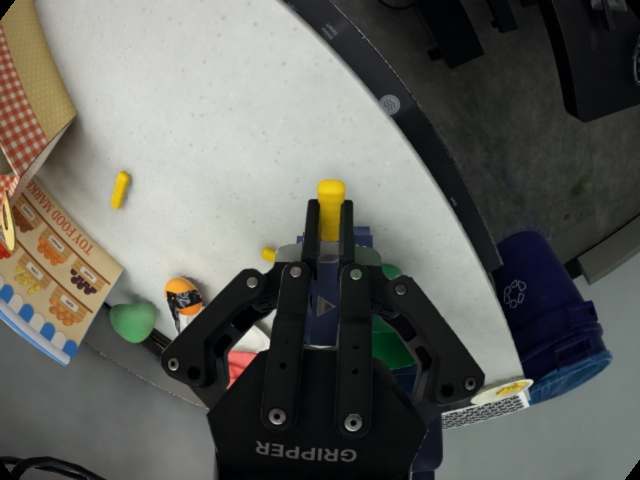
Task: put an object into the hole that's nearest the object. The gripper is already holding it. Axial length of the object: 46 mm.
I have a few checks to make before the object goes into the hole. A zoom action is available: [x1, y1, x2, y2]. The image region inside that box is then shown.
[270, 180, 390, 300]
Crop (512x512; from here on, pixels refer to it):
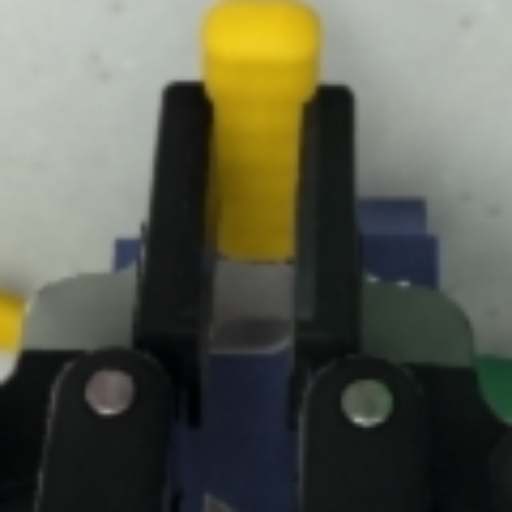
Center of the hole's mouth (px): (239, 305)
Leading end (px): (258, 242)
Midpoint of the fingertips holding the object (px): (260, 128)
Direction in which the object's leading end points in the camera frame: [0.02, 0.55, 0.84]
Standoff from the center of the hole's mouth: 3.7 mm
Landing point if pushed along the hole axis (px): (260, 251)
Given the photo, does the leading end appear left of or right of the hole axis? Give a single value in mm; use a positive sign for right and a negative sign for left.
5.7
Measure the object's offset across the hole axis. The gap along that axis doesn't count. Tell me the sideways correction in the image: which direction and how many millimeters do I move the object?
Left, 5.7 mm
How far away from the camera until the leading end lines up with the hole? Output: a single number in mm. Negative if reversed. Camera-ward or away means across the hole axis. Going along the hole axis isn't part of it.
-6.7
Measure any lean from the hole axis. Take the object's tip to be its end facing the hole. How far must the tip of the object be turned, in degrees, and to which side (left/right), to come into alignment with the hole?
11 degrees, right
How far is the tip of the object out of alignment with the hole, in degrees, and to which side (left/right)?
11 degrees, left
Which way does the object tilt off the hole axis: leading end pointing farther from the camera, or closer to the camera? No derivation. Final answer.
Closer
